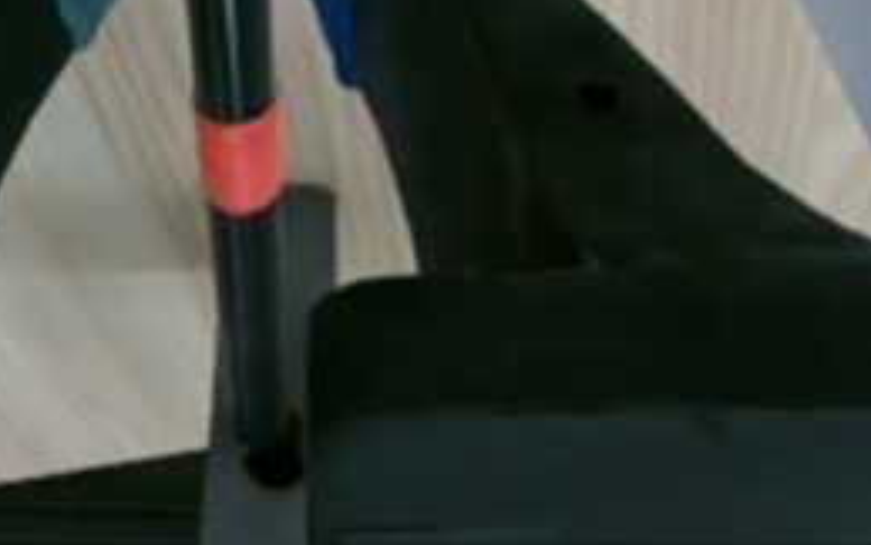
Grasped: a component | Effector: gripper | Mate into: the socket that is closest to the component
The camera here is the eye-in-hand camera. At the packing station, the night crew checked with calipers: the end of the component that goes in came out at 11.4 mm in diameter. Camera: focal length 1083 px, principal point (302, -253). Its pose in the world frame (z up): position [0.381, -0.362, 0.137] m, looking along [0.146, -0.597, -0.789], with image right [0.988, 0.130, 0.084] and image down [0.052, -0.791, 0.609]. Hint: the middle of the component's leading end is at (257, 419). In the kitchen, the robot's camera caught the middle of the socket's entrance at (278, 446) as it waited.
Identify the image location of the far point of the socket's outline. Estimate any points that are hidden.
(283, 406)

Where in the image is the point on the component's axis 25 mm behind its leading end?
(253, 355)

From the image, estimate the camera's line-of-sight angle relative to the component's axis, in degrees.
23

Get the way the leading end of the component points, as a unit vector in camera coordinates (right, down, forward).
[0.01, 0.82, 0.57]

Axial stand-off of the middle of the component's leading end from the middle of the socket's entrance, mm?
2.4 mm

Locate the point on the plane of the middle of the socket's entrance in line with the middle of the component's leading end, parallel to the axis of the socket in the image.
(257, 424)

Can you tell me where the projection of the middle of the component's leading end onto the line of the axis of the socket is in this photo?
(278, 441)

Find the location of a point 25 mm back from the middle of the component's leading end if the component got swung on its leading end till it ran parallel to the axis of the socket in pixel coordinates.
(264, 361)

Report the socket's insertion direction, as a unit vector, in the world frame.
[0.06, -1.00, 0.00]

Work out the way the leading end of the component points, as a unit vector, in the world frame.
[0.13, -0.99, 0.05]

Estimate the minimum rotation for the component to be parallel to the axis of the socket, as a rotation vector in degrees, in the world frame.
[3, 0, -4]

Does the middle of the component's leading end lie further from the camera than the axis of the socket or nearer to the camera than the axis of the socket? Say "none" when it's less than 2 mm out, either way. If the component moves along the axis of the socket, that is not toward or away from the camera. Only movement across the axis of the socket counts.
Further

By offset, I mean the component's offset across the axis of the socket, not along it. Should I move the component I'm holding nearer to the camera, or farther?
I should move it nearer.

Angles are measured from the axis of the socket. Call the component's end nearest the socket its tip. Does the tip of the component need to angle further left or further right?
Further left

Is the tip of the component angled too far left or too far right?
Too far right

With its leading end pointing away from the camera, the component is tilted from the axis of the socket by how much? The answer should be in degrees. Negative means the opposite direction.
-2

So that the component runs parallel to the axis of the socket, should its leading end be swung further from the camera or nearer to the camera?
Further
